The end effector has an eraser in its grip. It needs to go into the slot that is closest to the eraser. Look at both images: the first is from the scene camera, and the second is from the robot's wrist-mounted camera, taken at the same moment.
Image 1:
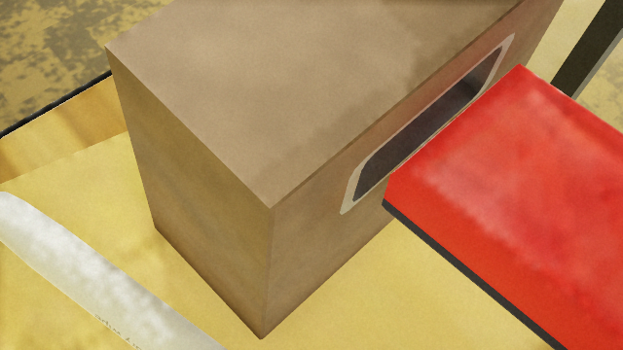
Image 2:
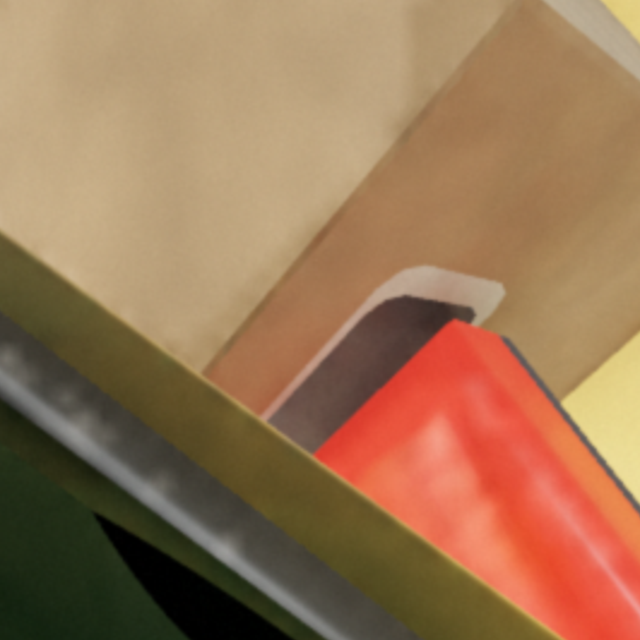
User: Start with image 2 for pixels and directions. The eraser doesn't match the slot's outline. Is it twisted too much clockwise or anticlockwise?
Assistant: clockwise

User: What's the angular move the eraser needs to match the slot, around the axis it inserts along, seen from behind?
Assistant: 3 degrees counterclockwise

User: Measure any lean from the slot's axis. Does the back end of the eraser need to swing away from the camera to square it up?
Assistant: Yes

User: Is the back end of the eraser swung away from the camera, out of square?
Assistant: No

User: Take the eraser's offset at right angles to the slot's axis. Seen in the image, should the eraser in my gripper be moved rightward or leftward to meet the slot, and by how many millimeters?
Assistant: Leftward, 3 mm

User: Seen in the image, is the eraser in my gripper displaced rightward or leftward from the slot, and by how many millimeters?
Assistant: Rightward, 3 mm

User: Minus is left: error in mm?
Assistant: 3 mm

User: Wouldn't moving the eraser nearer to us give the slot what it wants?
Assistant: No

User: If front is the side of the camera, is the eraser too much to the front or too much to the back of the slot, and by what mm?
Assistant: Too much to the front, 1 mm.
